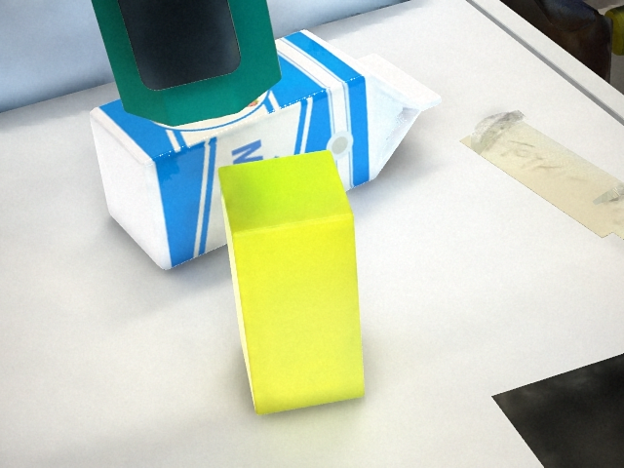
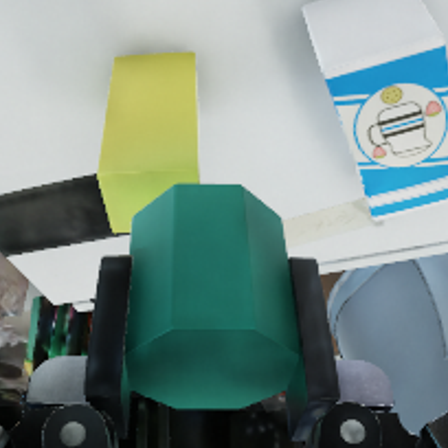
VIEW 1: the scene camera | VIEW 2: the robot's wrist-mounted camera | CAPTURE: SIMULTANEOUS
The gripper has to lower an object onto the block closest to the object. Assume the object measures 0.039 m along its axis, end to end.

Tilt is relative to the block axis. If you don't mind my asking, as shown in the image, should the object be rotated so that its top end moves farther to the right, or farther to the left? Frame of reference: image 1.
Its top end should move 5° farther to the right.
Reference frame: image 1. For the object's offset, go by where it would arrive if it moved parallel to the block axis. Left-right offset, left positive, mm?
16 mm
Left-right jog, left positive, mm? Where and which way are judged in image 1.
-16 mm
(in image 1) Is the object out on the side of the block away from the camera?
Yes
